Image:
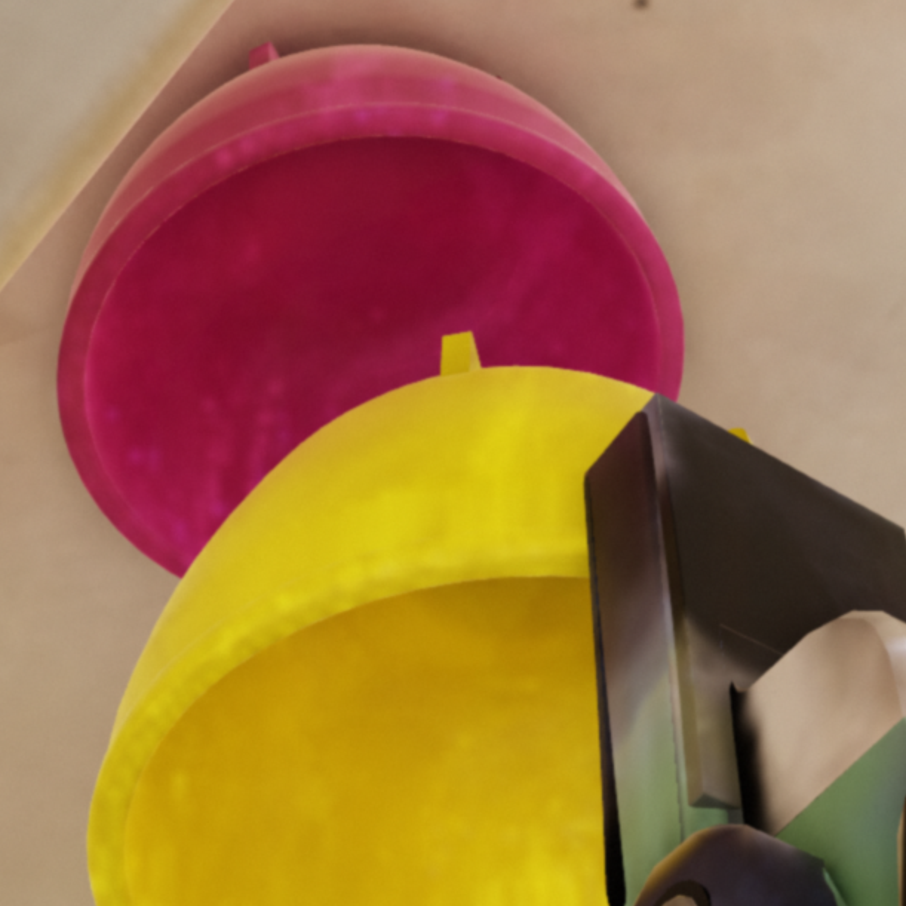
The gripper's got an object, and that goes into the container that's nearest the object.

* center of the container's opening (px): [383, 391]
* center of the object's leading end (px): [512, 539]
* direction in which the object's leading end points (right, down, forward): [-0.08, -0.55, 0.83]
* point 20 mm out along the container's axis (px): [406, 528]
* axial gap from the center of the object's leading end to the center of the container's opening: 0.0232 m
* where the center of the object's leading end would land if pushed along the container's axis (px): [474, 380]
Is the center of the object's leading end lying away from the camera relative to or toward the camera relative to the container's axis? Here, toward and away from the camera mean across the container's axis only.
away
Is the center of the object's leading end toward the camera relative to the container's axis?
no
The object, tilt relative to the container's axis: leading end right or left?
right
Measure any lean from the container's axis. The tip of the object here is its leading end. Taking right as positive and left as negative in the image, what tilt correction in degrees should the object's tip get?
-7°
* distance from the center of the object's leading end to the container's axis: 0.0086 m
